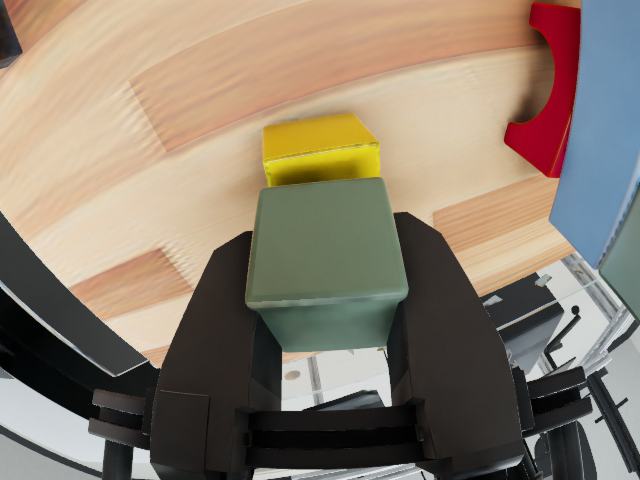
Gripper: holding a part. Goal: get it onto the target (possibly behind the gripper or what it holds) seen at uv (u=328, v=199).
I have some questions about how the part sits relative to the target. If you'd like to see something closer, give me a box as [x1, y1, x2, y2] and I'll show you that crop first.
[170, 80, 440, 350]
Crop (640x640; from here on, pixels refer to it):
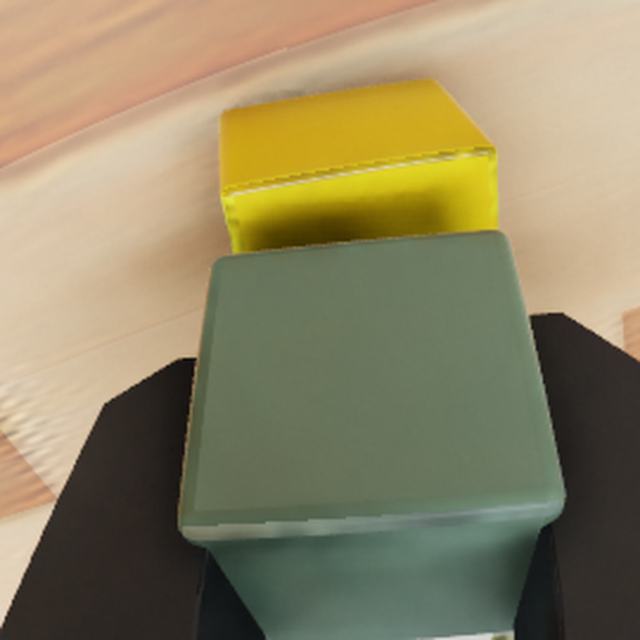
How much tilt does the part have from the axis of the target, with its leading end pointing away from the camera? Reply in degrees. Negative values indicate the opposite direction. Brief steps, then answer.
Leading end at [372, 335]
20 mm back along its center line: [379, 502]
If it were straight, that would be at [412, 468]
The difference has a component of 29.0 px further from the camera
At about 7.37 px/mm, that's 29.0 / 7.37 = 3.9 mm
Its tail end leans asin(3.9 / 20) = 11° that way, so its leading end points nearer to the camera
Answer: -11
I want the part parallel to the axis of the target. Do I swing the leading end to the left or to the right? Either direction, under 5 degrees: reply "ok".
Left
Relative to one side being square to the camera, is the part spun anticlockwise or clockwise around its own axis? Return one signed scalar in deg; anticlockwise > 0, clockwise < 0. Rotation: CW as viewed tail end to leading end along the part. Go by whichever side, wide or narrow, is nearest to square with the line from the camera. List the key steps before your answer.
Across its leading end, its midline runs from [242, 348] to [504, 324]
Square to the camera, that would run from [240, 341] to [504, 330]
So it's rolled about 4° anticlockwise
Answer: 4
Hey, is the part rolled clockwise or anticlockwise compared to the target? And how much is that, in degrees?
Anticlockwise, 2 degrees
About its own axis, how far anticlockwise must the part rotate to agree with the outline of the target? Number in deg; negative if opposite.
-2
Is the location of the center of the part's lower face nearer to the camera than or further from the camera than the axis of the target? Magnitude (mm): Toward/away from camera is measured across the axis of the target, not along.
Further, 2.3 mm
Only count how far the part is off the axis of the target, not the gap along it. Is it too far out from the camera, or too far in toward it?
Too far out from the camera, 2.3 mm.
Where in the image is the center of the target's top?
[375, 282]
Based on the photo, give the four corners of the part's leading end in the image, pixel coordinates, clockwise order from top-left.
[207, 250], [509, 220], [500, 403], [271, 422]
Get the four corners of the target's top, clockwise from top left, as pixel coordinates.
[216, 188], [502, 143], [501, 360], [266, 404]
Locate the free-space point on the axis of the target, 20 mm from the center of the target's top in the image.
[414, 397]
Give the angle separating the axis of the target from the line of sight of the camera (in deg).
33 degrees
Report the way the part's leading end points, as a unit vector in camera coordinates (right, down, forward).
[-0.02, -0.80, 0.60]
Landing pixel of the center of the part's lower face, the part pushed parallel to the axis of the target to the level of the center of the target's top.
[363, 304]
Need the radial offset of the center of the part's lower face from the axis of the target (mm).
3.1 mm
